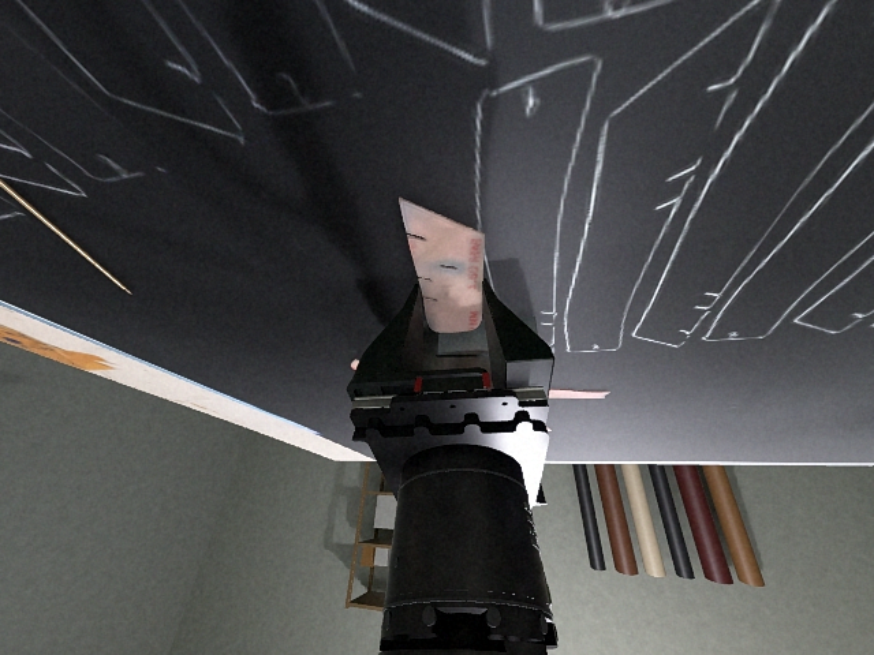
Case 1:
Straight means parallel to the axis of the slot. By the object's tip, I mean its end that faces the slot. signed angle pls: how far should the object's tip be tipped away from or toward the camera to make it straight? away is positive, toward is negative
+4.7°

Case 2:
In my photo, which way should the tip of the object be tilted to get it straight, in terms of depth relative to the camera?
Away from the camera

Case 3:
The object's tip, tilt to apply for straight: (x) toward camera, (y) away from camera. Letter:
y

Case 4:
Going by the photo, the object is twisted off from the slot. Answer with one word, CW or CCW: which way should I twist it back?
CW

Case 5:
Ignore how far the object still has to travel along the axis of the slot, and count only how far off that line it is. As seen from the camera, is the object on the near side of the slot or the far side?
far
